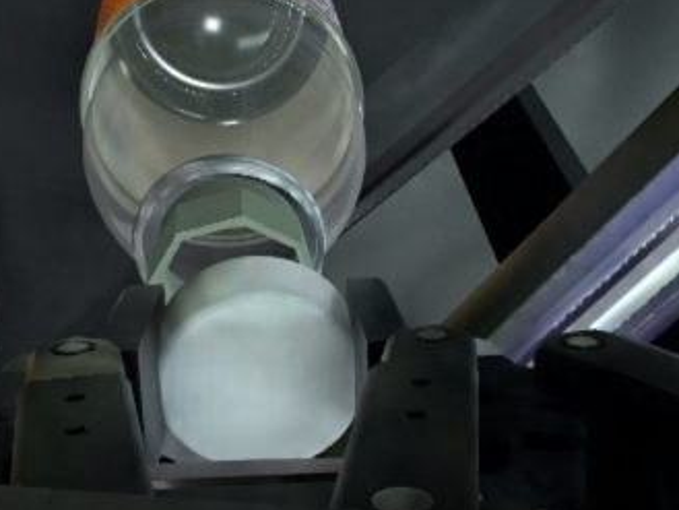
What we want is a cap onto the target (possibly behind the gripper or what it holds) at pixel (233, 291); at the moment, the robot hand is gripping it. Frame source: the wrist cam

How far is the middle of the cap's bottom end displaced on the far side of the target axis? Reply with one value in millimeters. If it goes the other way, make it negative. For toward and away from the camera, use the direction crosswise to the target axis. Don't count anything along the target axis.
9
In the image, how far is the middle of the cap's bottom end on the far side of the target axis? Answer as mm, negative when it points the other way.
9
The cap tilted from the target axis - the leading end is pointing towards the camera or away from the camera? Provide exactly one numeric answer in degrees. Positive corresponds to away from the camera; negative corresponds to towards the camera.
5
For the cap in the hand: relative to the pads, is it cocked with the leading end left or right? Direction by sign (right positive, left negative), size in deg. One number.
-1
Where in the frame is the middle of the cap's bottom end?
(257, 346)
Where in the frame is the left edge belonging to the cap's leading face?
(156, 351)
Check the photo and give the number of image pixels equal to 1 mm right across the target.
5.9
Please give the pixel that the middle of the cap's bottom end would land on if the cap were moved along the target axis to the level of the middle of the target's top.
(256, 332)
